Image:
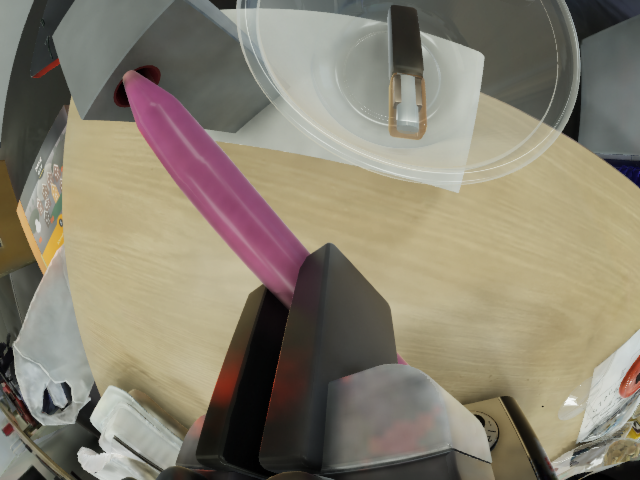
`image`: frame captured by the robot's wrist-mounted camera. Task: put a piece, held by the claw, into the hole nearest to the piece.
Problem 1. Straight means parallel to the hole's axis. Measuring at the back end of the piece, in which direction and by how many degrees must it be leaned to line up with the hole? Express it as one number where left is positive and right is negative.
+4.8°

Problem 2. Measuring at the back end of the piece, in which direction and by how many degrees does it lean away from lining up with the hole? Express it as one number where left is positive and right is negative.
-4.8°

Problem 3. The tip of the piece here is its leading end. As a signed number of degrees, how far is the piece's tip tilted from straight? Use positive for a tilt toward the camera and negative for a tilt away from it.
+4.3°

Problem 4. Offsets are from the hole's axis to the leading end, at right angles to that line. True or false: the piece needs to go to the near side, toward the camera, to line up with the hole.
False

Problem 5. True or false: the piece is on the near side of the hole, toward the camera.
True
